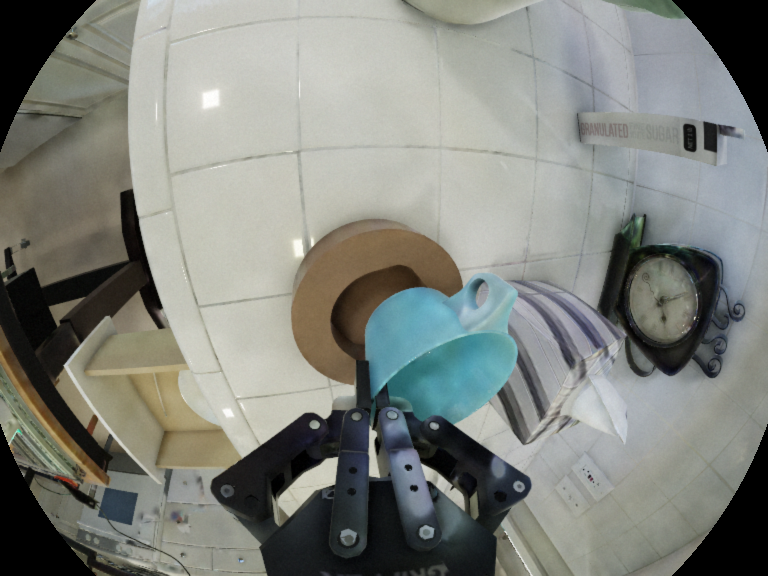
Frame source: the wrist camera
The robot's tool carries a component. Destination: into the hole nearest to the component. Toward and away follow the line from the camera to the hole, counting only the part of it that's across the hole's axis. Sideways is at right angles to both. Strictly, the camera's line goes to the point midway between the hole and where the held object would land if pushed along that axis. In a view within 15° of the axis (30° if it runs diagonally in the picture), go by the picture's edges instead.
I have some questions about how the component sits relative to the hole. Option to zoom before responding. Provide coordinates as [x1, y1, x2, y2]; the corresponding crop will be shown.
[300, 210, 520, 430]
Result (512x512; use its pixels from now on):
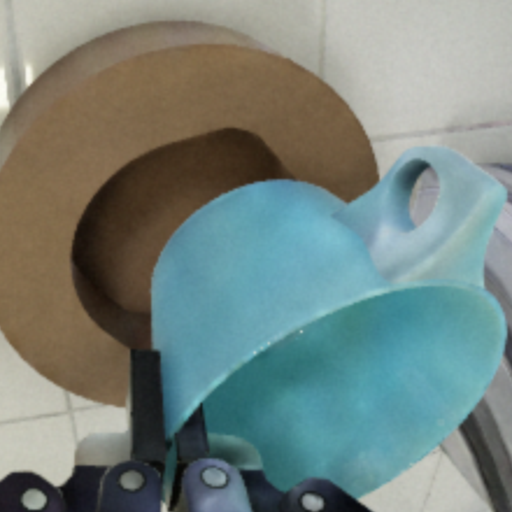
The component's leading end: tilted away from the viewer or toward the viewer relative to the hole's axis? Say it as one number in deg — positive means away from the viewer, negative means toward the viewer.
-8.4
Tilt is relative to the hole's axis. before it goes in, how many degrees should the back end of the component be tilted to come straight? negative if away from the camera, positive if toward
+8.4°
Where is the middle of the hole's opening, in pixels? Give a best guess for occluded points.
[196, 254]
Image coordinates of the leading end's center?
[253, 267]
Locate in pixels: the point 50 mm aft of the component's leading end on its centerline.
[322, 383]
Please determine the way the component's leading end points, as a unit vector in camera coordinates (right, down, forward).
[-0.31, -0.53, 0.79]
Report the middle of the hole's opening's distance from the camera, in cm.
21.5 cm
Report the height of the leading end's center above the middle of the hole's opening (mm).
13.9 mm
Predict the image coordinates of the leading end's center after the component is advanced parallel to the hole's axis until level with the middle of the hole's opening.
[238, 245]
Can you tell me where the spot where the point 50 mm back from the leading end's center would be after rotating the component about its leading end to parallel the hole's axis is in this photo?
[319, 366]
